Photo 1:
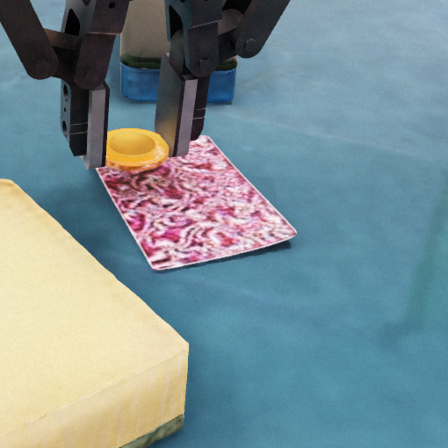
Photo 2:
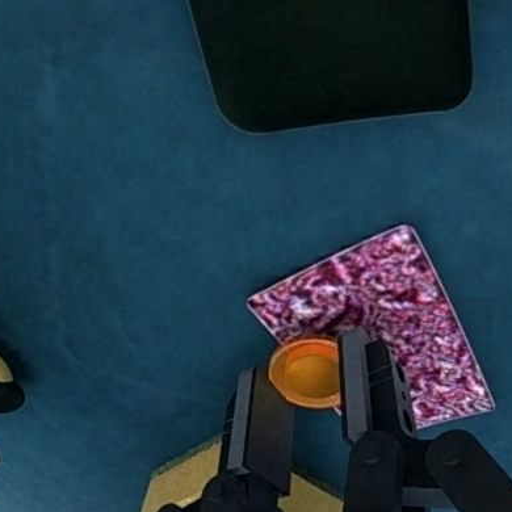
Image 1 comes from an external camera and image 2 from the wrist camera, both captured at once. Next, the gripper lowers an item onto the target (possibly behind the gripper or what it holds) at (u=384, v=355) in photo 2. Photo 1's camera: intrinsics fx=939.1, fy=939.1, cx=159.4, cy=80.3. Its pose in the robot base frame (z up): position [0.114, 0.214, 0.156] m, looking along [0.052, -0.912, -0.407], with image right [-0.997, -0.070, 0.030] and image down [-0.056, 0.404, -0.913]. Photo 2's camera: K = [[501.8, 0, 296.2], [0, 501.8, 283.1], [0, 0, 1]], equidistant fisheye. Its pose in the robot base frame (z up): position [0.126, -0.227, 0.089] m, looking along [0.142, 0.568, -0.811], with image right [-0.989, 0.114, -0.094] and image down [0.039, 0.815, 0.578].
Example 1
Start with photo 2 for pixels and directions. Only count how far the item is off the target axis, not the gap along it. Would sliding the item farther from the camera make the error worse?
No

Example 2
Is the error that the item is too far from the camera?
No

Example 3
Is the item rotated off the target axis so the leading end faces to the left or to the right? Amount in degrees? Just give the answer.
left, 0.8°

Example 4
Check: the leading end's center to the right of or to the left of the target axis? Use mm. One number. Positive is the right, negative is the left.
-22
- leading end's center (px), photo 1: (131, 155)
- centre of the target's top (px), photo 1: (183, 194)
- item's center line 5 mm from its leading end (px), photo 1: (131, 144)
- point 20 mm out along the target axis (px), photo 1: (185, 150)
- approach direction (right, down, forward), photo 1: [-0.03, 0.91, 0.41]
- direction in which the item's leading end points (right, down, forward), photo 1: [-0.04, 0.91, 0.41]
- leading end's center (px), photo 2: (316, 366)
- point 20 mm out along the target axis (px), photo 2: (386, 399)
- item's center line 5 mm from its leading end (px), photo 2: (315, 378)
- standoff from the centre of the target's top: 12 mm
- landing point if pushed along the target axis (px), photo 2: (319, 341)
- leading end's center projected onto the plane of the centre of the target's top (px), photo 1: (131, 181)
